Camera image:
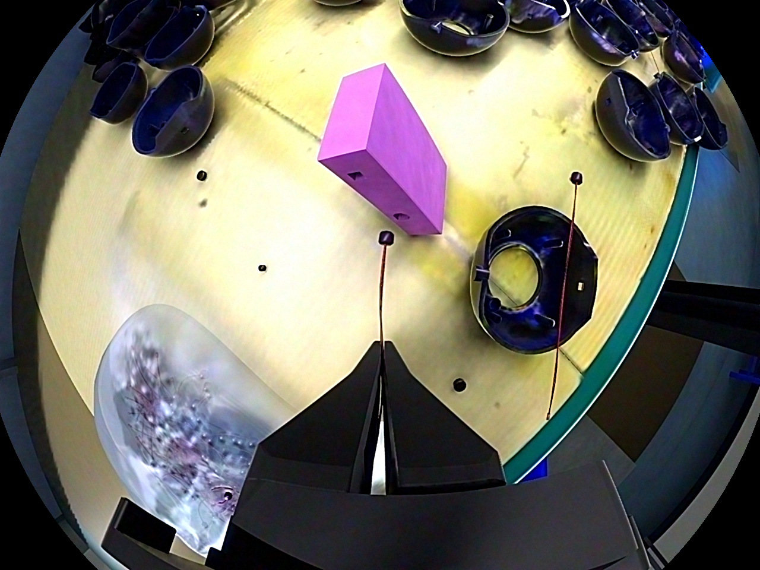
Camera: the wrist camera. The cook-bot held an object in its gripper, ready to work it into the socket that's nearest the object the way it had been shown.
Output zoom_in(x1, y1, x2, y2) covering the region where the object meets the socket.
zoom_in(330, 170, 440, 280)
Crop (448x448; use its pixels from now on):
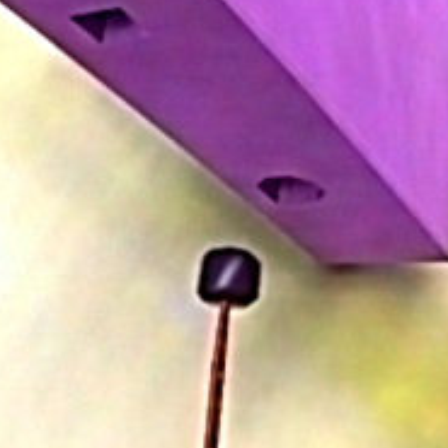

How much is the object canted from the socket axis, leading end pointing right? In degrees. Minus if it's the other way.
-3

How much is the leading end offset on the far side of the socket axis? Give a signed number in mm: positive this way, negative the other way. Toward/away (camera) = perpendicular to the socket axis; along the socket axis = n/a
2

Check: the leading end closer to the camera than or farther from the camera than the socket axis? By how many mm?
Farther, 2 mm

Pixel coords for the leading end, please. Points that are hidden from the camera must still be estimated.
(230,254)

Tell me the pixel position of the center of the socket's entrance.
(293,191)

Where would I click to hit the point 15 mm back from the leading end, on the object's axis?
(218,399)

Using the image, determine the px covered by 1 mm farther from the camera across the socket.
3.6

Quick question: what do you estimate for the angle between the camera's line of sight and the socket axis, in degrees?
68 deg

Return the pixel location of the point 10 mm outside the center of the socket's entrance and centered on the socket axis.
(281,284)

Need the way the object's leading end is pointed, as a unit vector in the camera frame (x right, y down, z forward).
[0.08, -0.99, 0.13]

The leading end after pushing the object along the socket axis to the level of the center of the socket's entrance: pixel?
(239,190)

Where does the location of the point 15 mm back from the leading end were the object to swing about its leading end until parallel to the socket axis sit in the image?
(209,398)
